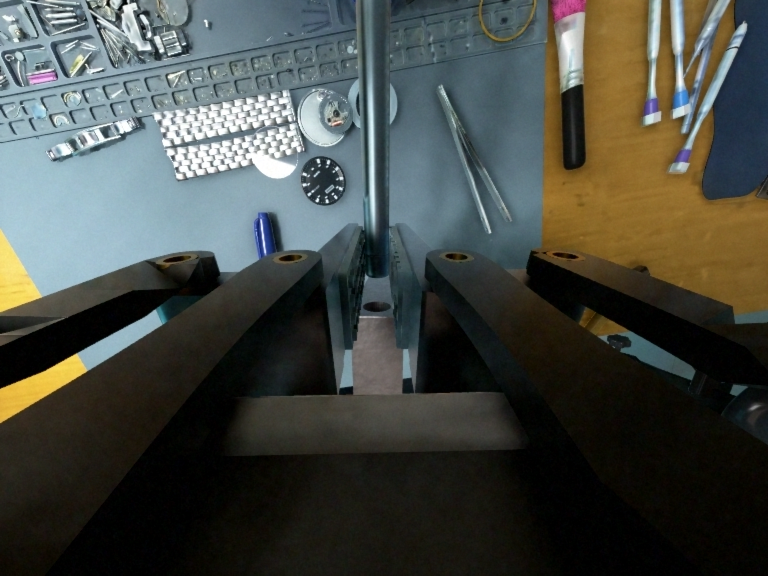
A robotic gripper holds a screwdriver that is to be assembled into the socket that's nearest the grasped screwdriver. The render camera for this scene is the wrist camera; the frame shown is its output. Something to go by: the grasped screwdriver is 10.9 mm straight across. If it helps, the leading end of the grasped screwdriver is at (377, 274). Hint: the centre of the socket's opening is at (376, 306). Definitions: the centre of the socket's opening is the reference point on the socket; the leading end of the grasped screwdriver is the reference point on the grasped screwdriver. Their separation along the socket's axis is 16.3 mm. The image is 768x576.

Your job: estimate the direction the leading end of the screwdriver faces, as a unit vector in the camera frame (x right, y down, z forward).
[0.00, 0.91, 0.41]
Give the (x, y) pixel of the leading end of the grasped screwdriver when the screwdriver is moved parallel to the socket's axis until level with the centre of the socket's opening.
(377, 306)
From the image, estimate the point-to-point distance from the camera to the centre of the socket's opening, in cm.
11.8 cm
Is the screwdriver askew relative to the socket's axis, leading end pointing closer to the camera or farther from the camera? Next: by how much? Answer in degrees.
farther, 7°
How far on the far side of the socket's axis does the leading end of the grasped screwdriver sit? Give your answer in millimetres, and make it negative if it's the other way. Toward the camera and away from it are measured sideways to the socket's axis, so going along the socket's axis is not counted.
0.0
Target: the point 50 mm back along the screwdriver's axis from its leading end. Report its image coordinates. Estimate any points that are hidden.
(375, 152)
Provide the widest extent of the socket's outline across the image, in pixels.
28 px
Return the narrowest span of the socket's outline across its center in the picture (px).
10 px
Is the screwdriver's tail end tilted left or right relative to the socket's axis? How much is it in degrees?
0°
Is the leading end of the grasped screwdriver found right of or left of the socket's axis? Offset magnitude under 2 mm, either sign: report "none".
none
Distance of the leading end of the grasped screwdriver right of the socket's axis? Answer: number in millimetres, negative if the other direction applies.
0.4
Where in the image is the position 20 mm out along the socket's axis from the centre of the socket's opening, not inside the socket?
(376, 266)
